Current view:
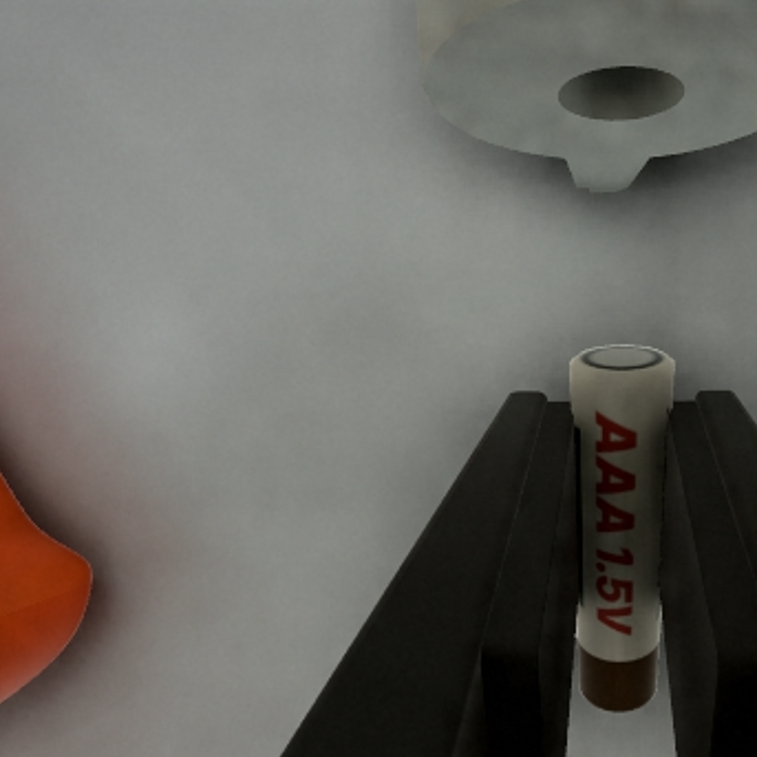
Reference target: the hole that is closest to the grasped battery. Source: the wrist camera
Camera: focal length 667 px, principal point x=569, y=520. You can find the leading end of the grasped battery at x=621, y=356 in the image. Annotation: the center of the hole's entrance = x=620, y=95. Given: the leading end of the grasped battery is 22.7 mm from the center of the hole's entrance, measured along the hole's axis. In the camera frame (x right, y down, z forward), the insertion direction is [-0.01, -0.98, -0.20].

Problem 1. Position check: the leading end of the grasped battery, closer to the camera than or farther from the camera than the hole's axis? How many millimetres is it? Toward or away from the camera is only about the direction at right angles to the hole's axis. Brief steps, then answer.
Leading end at x=621, y=356, hole at x=620, y=95
Gap along the axis ≈ 22.7 mm
Pushed straight in, it lands at x=622, y=98
Its miss has a component of 2.3 px farther from the camera
Scale that way ≈ 4.7 px/mm
Offset = 2.3 / 4.7 = 0.5 mm
=> farther, 0.5 mm

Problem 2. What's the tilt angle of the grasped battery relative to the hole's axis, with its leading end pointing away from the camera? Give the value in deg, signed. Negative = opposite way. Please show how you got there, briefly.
If it were straight, the grasped battery would be seen about 88° from end-on
It's seen about 106° from end-on
Its rear end leans 106 - 88 = 18° farther from the camera, so its leading end points closer to the camera
=> -18

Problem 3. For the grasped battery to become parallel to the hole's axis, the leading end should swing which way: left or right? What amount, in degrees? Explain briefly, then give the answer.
Leading end at x=621, y=356
30 mm back along its center line: x=618, y=604
If it were straight, that would be at x=621, y=648
The difference has a component of 2.8 px left
At about 8.9 px/mm, that's 2.8 / 8.9 = 0.3 mm
Its rear end leans asin(0.3 / 30) = 1° that way, so its leading end points right
=> left, 1°
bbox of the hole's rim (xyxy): [557, 66, 684, 120]
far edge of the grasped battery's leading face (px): x=622, y=342
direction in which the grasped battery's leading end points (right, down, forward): [-0.03, -0.86, -0.50]
